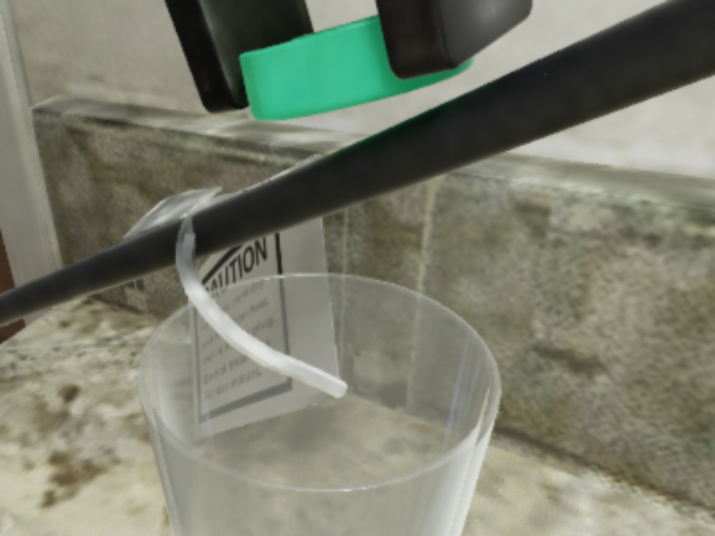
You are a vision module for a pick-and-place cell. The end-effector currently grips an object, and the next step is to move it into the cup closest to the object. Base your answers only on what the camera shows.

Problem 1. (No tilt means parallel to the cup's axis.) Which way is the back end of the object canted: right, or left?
It's canted left.
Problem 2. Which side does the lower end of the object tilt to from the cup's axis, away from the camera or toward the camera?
toward
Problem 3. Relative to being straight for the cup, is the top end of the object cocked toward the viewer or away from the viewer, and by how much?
Away from the viewer, 12°
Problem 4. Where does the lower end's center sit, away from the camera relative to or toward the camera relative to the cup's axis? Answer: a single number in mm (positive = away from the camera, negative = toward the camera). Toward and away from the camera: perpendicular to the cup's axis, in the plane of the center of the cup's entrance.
15.8
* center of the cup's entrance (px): (309,359)
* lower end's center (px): (358,93)
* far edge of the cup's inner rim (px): (314,275)
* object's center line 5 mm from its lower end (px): (352,57)
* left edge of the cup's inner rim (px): (149,353)
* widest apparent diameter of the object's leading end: 230 px
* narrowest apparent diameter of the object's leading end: 22 px
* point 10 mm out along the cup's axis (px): (309,304)
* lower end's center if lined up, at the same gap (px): (311,135)
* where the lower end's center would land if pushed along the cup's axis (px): (349,303)
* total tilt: 16°
